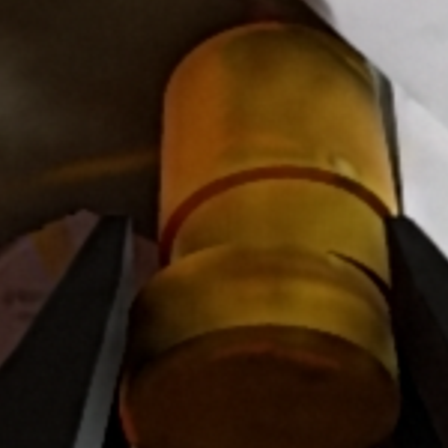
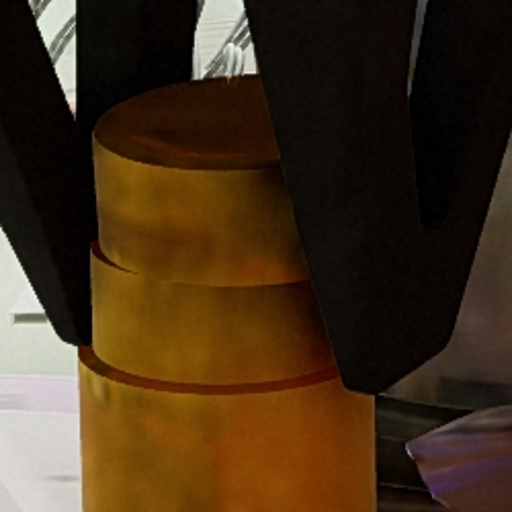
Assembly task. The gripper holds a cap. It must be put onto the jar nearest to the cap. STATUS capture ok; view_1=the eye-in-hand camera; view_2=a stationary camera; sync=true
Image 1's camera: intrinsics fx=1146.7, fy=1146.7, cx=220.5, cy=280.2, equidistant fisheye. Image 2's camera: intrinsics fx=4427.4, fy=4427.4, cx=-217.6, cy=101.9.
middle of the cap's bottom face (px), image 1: [257, 337]
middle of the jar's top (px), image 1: [284, 324]
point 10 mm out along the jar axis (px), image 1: [288, 401]
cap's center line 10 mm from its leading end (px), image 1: [261, 411]
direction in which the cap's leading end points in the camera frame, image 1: [-0.02, -0.71, 0.70]
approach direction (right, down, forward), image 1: [-0.01, -0.76, 0.65]
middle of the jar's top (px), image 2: [222, 242]
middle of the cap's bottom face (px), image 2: [254, 232]
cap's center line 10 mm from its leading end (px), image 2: [247, 129]
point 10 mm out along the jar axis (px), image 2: [220, 138]
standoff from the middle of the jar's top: 1 mm
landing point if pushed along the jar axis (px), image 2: [254, 245]
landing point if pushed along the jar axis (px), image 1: [257, 328]
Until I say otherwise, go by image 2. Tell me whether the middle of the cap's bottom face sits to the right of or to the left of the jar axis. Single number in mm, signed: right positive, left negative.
3
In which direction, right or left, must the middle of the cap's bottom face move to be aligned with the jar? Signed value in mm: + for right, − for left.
-3
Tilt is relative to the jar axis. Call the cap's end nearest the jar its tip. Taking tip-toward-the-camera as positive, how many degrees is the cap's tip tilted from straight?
-3 degrees
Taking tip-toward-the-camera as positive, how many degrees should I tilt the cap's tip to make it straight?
3 degrees
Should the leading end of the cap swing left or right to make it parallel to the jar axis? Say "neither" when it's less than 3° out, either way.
neither
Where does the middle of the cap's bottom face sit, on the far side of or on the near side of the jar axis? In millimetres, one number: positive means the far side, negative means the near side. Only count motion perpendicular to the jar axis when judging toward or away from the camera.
-1
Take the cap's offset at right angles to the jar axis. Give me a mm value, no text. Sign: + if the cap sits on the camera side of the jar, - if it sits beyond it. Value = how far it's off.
1
